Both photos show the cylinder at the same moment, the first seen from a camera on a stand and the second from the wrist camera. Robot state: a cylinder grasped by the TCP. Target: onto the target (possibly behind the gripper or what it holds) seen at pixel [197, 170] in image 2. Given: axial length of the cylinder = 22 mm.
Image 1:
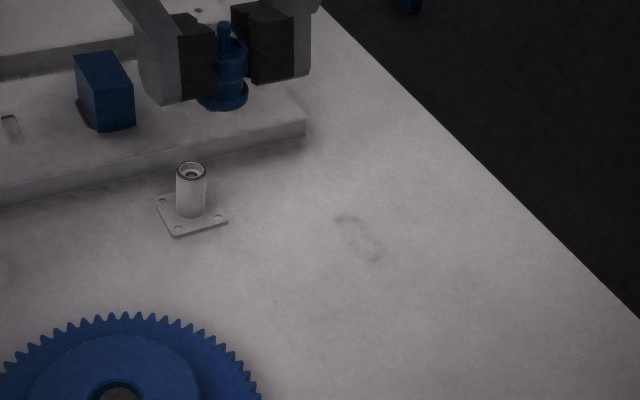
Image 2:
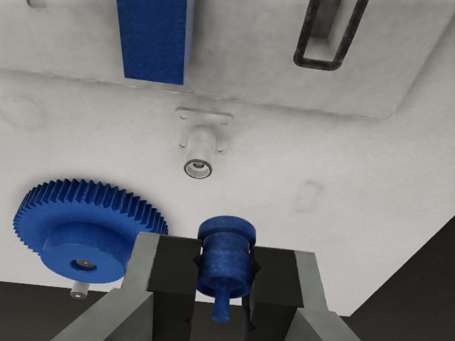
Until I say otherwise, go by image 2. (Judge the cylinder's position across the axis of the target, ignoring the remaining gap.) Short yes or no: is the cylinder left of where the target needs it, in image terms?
No
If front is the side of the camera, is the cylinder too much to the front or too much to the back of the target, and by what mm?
Too much to the front, 2 mm.
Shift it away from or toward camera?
Away
